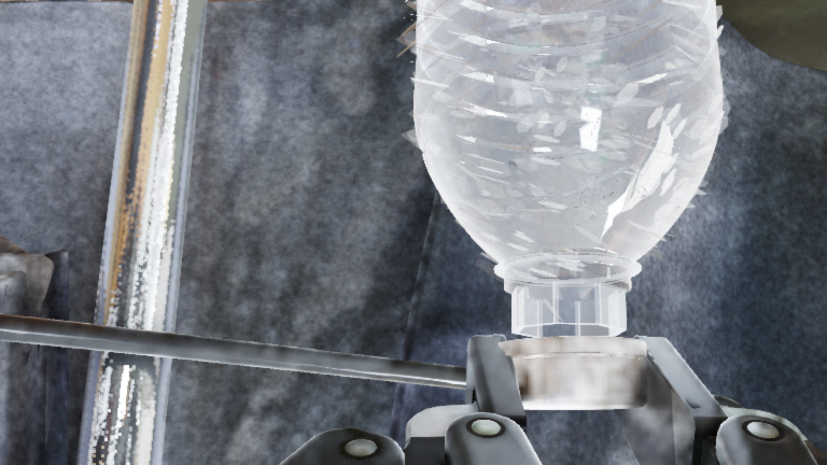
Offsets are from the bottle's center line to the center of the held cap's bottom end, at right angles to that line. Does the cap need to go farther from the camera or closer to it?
Farther from the camera, by 7.0 mm.

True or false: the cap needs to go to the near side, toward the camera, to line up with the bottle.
False

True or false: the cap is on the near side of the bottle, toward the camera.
True

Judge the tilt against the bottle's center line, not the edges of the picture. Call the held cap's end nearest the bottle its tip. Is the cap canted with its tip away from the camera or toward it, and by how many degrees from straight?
Tip toward the camera, 2°
